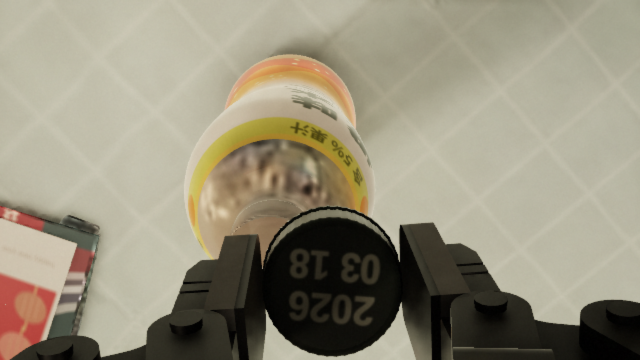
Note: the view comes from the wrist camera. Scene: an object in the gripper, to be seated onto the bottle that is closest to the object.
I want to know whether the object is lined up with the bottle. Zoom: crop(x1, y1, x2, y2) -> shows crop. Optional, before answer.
crop(170, 50, 480, 360)
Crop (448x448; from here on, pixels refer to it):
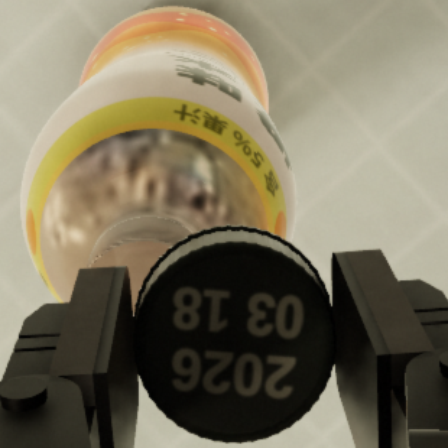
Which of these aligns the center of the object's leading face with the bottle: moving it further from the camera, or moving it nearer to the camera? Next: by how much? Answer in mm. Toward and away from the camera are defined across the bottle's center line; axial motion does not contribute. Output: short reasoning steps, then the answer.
Leading end at (233, 323), bottle at (145, 302)
Gap along the axis ≈ 38.5 mm
Pushed straight on, it lands at (227, 241)
Its miss has a component of 64.0 px nearer to the camera
Scale that way ≈ 4.96 px/mm
Offset = 64.0 / 4.96 = 12.9 mm
=> further, 12.9 mm
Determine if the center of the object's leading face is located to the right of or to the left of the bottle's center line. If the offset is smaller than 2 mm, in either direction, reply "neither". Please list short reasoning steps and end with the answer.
Leading end at (233, 323), bottle at (145, 302)
Gap along the axis ≈ 38.5 mm
Pushed straight on, it lands at (227, 241)
Its miss has a component of 79.1 px to the right
Scale that way ≈ 5.28 px/mm
Offset = 79.1 / 5.28 = 15.0 mm
=> right
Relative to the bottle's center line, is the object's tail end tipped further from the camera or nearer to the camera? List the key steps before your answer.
If it were straight, the object would be seen about 23° from end-on
It's seen about 10° from end-on
Its tail end leans 23 - 10 = 13° nearer to the camera, so its leading end points further from the camera
=> nearer
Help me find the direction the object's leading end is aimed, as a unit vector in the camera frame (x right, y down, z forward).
[-0.01, -0.05, 1.00]
